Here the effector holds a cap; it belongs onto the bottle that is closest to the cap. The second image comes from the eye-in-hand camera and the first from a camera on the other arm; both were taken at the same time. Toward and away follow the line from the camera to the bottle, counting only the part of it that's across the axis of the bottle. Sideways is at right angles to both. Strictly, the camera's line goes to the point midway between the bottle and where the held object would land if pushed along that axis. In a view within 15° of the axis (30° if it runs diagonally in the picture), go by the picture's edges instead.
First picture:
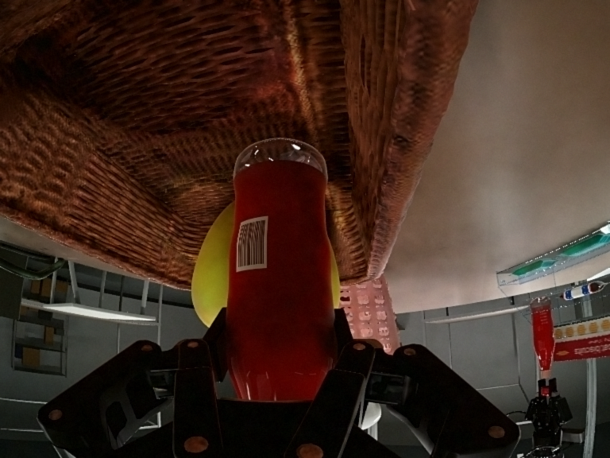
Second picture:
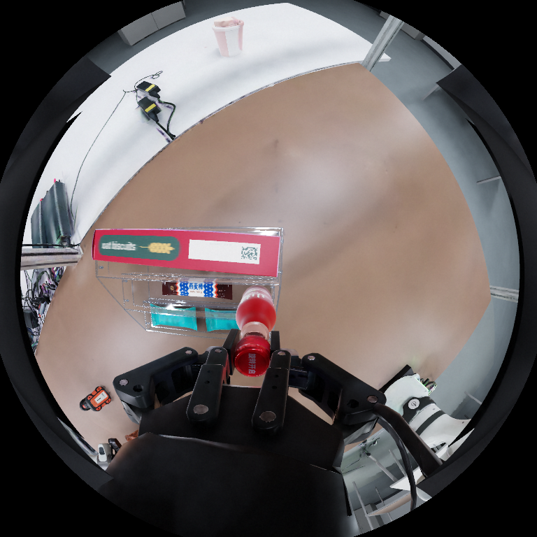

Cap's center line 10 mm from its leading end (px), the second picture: (252, 356)
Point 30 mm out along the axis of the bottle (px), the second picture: (253, 359)
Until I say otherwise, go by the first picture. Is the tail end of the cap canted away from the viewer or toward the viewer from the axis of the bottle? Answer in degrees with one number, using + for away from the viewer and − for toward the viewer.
-3
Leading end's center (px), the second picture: (253, 350)
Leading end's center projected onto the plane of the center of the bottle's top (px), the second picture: (254, 338)
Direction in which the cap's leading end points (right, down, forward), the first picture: [0.02, -0.92, 0.38]
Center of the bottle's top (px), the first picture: (545, 377)
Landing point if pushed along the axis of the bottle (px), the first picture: (546, 376)
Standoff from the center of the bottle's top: 23.0 mm
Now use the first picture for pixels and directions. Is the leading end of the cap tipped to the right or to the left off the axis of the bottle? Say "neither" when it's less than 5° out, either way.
neither
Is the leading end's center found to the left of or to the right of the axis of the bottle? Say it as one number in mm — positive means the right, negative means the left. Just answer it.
2.7
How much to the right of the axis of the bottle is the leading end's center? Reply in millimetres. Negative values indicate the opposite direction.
2.7
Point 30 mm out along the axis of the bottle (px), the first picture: (546, 390)
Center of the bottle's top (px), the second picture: (254, 342)
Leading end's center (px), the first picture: (547, 386)
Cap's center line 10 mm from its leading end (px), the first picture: (547, 390)
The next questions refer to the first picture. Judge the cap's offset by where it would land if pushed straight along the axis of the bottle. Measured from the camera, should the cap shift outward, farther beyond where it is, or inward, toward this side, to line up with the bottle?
Inward
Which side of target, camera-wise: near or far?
Far.
